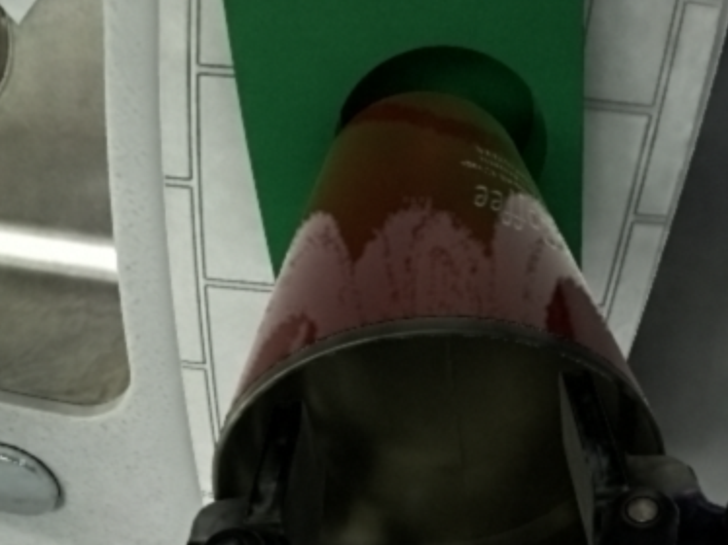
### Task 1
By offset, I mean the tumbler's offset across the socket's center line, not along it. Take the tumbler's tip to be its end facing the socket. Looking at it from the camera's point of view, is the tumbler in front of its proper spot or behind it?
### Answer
behind
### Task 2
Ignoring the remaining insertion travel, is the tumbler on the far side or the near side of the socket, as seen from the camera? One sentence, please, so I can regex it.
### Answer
It is on the far side.
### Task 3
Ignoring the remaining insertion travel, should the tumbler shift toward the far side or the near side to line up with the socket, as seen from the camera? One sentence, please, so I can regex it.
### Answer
It should shift toward the near side.
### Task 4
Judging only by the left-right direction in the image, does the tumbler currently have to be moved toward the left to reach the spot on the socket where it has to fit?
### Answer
No
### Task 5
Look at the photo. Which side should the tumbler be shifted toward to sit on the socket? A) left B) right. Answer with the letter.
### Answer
B
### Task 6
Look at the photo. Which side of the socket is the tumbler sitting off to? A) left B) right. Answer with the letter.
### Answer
A
